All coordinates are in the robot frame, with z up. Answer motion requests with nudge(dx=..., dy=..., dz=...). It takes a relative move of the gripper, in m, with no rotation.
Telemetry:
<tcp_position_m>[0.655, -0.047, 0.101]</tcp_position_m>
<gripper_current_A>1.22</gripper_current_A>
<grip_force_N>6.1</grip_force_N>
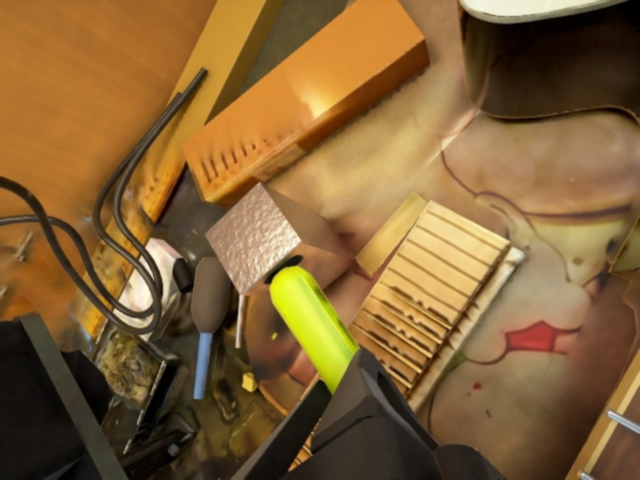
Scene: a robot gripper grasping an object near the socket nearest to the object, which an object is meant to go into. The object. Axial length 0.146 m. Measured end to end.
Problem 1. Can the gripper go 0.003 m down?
nudge(dx=0.000, dy=0.000, dz=-0.003)
